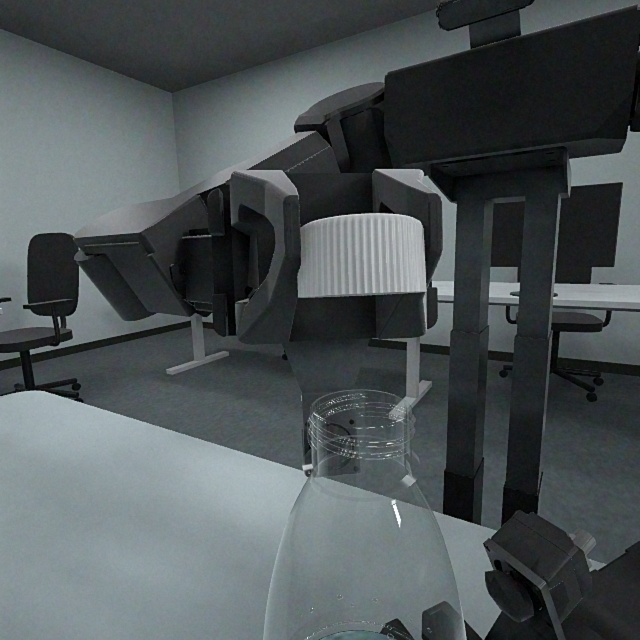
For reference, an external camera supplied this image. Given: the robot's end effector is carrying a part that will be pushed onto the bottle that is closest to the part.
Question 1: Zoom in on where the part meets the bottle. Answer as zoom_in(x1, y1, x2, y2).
zoom_in(120, 140, 510, 530)
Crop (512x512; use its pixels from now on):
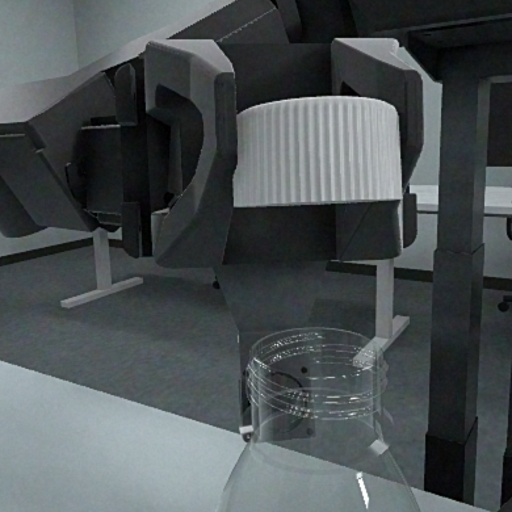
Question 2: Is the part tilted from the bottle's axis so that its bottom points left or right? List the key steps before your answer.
Bottom at (316,203)
10 mm back along its center line: (314,150)
If it were straight, that would be at (316,149)
The difference has a component of 1.7 px left
At about 5.34 px/mm, that's 1.7 / 5.34 = 0.3 mm
Its back end leans asin(0.3 / 10) = 2° that way, so its bottom points right
=> Right
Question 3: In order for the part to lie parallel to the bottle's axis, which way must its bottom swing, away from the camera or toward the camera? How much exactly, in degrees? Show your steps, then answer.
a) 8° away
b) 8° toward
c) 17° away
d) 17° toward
If it were straight, the part would be seen about 83° from end-on
It's seen about 91° from end-on
Its back end leans 91 - 83 = 8° away from the camera, so its bottom points toward the camera
=> a
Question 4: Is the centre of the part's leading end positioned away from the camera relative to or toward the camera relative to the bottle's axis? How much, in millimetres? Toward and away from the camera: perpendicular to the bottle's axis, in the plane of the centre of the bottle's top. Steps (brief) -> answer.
Bottom at (316,203), bottle at (315,349)
Gap along the axis ≈ 30.5 mm
Pushed straight on, it lands at (317,354)
Its miss has a component of 5.1 px toward the camera
Scale that way ≈ 1.93 px/mm
Offset = 5.1 / 1.93 = 2.6 mm
=> 2.6 mm toward
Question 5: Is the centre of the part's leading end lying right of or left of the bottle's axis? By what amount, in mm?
0.4 mm right
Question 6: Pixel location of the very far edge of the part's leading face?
(316,204)
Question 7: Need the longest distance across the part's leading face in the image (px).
168
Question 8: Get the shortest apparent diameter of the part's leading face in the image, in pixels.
3
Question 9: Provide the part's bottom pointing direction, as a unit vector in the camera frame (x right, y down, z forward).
[0.04, 1.00, 0.04]
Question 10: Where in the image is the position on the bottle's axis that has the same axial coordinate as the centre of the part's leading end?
(314,201)
